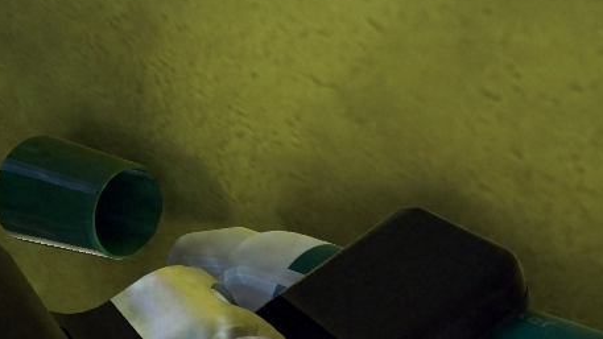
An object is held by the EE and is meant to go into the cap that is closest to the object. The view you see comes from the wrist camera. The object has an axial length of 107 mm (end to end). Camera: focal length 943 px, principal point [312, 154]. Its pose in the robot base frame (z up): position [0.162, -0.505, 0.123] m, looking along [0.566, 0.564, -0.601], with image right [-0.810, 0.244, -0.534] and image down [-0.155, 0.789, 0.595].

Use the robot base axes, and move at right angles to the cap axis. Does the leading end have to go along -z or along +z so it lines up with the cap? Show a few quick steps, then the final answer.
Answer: Move toward the bottom of the picture ≈ -4.5 mm, along [0.00, 0.62, 0.79]
Move to the far side ≈ 0.4 mm, along [0.00, 0.79, -0.62]
z: -4.5 × 0.79 + 0.4 × -0.62 = -3.8 mm
Answer: -z
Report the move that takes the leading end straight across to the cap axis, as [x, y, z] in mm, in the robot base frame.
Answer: [0.0, -2.5, -3.7]
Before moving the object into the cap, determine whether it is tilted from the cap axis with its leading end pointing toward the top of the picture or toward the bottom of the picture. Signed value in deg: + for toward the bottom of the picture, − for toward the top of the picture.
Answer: -3
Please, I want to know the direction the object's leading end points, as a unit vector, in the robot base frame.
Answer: [0.99, 0.09, -0.14]
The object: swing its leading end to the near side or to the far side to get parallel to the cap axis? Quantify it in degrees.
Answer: 9 degrees to the near side
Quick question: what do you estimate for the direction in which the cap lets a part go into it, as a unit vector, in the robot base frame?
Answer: [1.00, 0.00, 0.01]
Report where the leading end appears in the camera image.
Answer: [188, 258]
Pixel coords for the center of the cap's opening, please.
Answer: [129, 212]
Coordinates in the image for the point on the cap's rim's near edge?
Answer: [97, 203]
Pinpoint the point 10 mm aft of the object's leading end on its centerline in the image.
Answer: [230, 275]
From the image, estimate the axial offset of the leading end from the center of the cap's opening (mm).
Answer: 15.1
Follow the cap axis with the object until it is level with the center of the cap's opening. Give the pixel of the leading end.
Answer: [119, 238]
